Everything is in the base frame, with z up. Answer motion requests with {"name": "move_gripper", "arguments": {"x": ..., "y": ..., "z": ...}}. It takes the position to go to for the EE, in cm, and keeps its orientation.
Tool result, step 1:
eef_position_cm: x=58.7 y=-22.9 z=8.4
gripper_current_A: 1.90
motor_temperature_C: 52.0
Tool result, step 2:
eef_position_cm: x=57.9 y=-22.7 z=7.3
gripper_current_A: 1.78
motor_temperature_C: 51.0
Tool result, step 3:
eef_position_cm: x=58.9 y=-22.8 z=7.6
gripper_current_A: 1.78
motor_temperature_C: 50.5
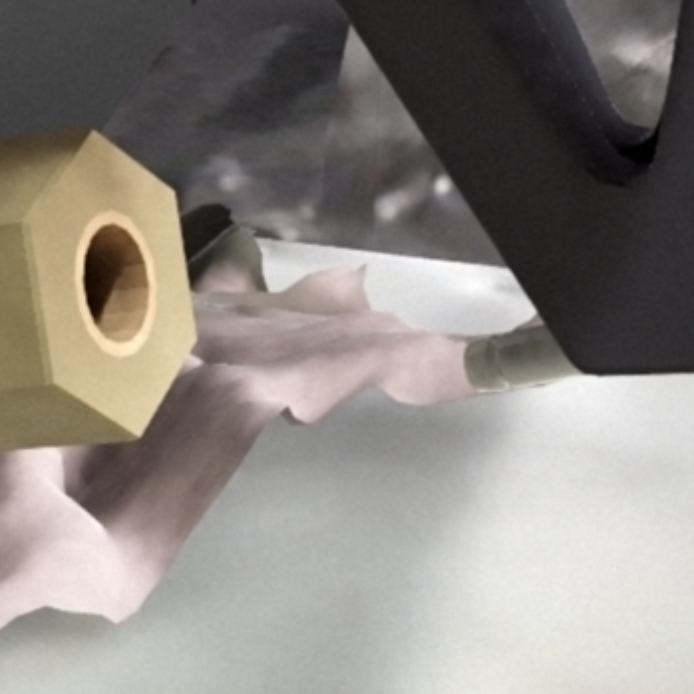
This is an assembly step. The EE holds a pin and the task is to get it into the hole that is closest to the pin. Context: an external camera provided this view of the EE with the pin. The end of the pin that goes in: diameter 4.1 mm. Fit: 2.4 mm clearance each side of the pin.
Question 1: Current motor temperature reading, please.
50.5 C

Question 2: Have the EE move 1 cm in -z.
{"name": "move_gripper", "arguments": {"x": 58.9, "y": -22.8, "z": 6.6}}

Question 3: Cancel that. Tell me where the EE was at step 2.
x=57.9 y=-22.7 z=7.3
